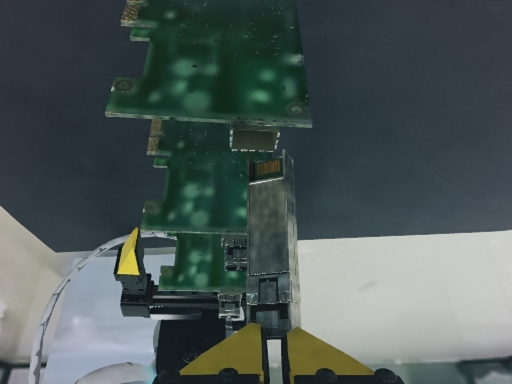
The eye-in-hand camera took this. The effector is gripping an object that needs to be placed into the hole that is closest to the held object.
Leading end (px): (269, 156)
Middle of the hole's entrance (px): (254, 140)
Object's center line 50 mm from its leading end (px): (273, 313)
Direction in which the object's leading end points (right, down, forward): [-0.01, -0.93, 0.38]
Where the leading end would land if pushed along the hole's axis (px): (269, 153)
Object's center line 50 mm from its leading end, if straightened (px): (277, 306)
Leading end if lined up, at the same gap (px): (254, 143)

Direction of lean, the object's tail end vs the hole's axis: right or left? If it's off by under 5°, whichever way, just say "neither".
neither

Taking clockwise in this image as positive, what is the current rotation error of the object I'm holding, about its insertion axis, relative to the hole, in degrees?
-30°

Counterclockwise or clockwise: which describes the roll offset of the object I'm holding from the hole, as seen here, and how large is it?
Counterclockwise, 30°.

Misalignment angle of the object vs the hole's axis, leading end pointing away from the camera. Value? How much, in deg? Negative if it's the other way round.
-11

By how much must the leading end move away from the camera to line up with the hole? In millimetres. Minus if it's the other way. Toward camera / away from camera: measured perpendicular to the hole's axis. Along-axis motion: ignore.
-7

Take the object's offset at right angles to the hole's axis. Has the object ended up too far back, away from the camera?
Yes

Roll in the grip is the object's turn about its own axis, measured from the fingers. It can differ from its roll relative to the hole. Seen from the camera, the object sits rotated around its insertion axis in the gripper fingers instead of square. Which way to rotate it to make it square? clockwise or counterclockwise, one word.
clockwise

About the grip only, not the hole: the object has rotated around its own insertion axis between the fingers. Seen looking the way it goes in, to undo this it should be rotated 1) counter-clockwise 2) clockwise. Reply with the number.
2

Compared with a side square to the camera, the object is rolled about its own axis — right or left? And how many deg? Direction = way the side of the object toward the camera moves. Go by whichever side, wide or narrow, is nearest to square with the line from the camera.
Left, 21°
